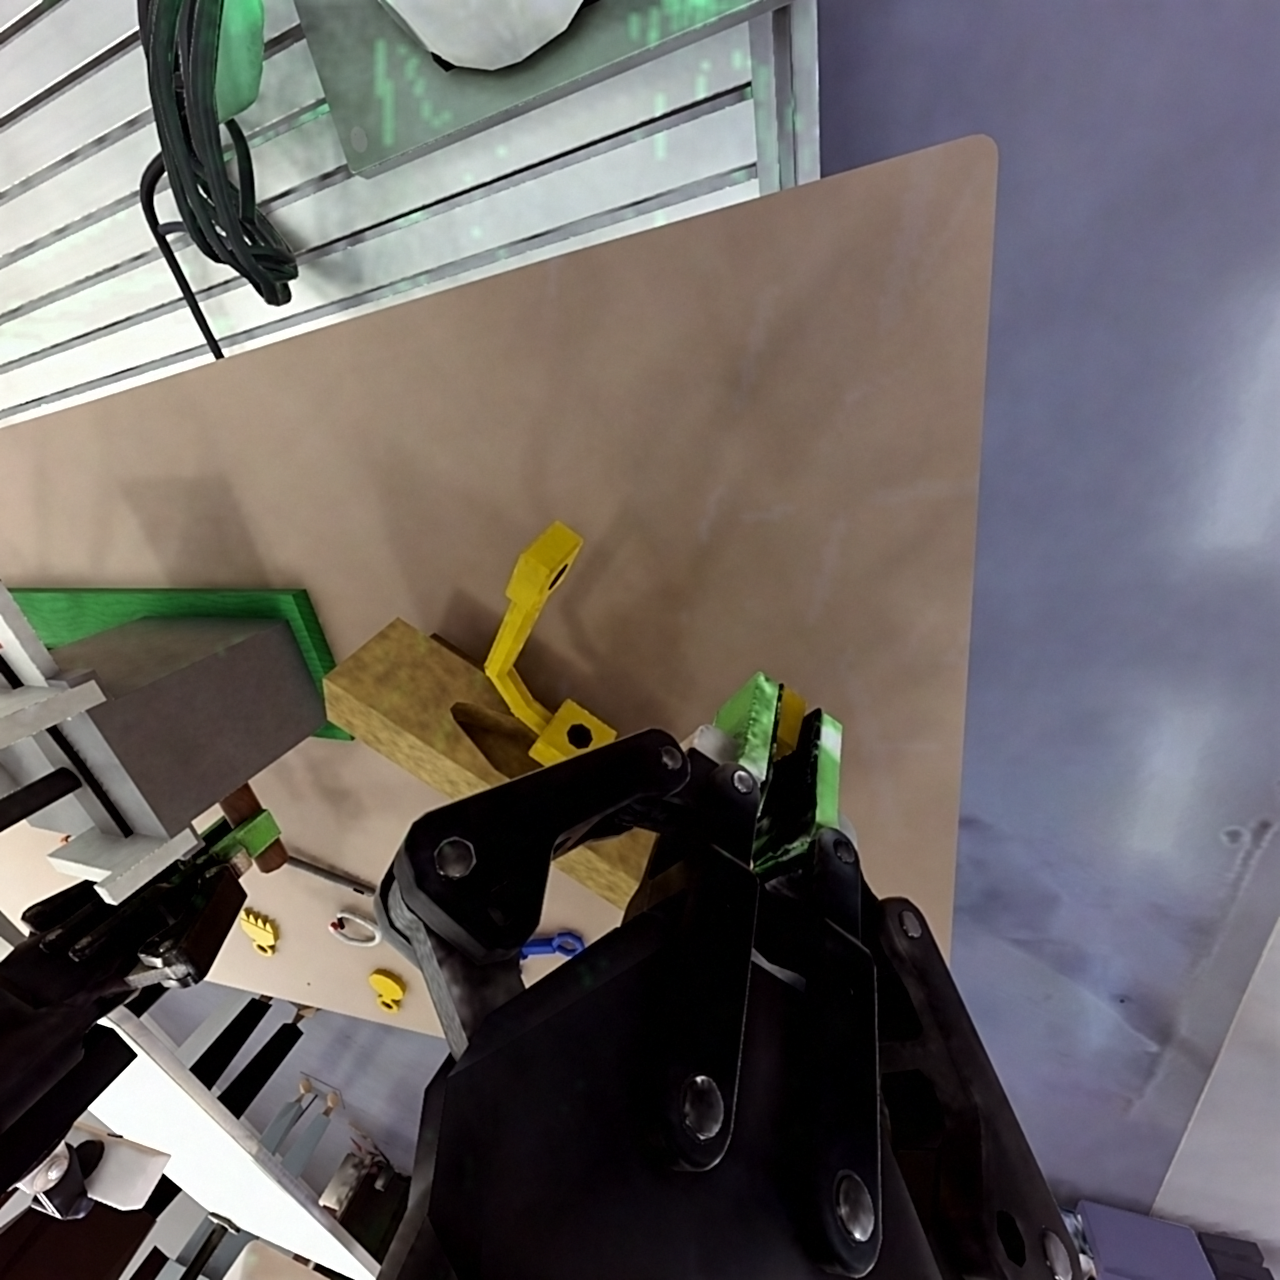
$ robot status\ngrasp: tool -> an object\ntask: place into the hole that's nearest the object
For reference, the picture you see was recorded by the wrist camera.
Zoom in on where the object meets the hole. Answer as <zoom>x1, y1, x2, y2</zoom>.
<zoom>390, 430, 820, 860</zoom>
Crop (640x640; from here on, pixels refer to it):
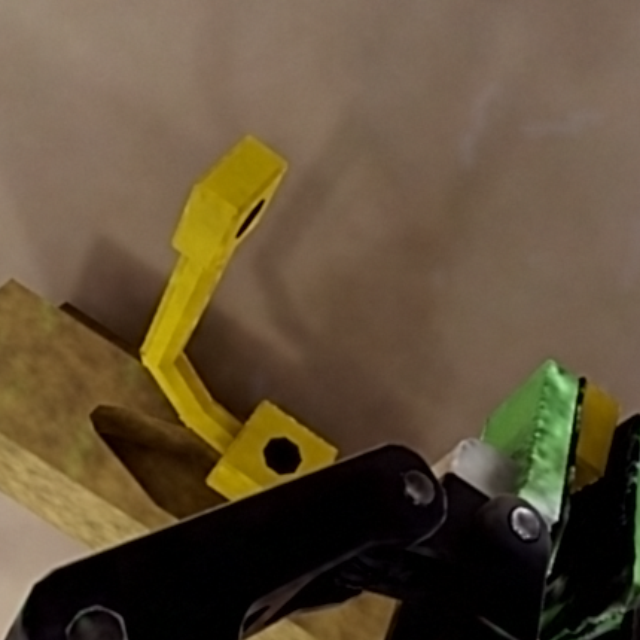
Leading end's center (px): [263, 476]
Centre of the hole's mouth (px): [220, 492]
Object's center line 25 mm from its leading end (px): [294, 442]
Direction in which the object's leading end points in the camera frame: [-0.43, 0.51, 0.74]
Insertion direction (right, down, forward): [-0.39, 0.56, 0.73]
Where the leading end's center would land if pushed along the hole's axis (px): [260, 481]
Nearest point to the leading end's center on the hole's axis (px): [223, 488]
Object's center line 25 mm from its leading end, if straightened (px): [290, 438]
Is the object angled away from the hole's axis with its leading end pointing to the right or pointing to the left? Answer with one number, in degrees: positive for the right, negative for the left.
-2
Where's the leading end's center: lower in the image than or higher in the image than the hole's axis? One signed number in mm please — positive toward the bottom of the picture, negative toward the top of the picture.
-6
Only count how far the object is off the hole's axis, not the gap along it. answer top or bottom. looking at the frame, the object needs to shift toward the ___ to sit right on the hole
bottom
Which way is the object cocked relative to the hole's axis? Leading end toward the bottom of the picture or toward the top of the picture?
Up
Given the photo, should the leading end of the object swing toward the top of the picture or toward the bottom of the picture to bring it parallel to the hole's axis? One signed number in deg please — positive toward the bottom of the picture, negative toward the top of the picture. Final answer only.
+3
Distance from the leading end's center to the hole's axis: 13 mm
